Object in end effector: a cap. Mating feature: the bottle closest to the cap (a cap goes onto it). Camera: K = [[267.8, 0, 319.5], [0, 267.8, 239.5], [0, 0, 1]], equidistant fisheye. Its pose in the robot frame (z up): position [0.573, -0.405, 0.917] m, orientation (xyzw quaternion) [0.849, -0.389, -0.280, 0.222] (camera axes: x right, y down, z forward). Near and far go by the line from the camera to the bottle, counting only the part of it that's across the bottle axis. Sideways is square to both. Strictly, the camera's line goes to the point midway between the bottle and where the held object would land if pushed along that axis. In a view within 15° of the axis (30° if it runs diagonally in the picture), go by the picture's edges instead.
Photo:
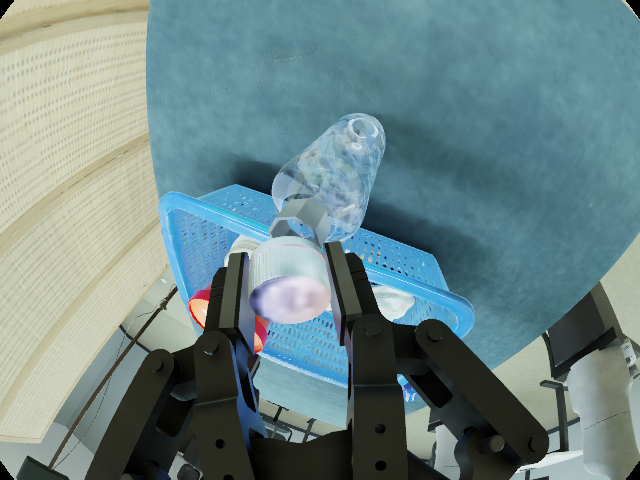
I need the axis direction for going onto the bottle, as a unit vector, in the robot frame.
[0.00, 0.00, -1.00]
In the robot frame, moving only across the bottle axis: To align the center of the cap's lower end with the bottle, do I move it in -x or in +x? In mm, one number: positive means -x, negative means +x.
1.5
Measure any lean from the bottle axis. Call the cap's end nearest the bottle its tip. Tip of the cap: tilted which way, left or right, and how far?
23° to the left
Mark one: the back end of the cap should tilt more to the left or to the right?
left
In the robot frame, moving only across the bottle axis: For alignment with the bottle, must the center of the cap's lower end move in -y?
no
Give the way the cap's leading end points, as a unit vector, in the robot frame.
[-0.21, 0.37, -0.90]
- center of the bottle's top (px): [293, 239]
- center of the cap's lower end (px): [287, 265]
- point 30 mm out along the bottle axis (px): [265, 285]
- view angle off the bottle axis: 45 degrees
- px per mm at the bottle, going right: 2.1
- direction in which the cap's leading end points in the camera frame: [-0.13, -0.65, 0.75]
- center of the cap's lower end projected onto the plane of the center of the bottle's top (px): [300, 242]
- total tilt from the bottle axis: 25 degrees
